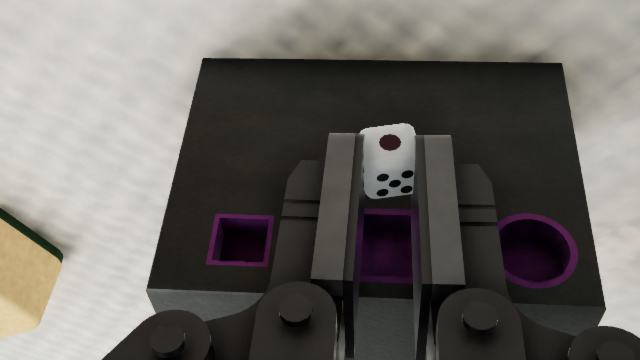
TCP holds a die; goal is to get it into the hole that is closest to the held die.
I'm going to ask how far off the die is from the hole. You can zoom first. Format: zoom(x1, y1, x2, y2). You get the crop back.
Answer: zoom(250, 90, 450, 290)
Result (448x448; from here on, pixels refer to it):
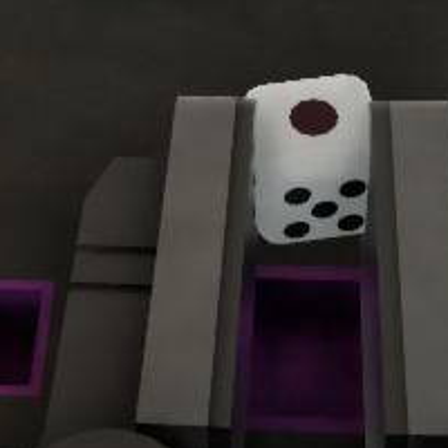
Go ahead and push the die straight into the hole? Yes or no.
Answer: No. Twist the die 12 degrees clockwise, as seen from its rear end. Shift the die 5 mm towards the camera. Then guide it straight in.
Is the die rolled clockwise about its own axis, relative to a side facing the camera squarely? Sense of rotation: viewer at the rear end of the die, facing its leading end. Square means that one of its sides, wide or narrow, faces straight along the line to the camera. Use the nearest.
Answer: no
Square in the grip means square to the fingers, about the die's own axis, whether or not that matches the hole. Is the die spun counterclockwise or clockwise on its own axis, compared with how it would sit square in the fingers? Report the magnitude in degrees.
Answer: counterclockwise, 11 degrees
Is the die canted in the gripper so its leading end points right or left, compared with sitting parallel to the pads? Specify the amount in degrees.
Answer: 0 degrees
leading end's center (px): [311, 199]
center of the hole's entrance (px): [300, 345]
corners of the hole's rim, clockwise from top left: [222, 276], [382, 281], [384, 420], [213, 413]
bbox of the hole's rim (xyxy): [213, 276, 384, 420]
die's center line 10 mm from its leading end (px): [313, 126]
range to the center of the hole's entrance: 16.3 cm
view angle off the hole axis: 34 degrees
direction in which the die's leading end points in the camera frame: [0.05, 0.61, 0.79]
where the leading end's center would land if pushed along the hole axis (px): [307, 299]
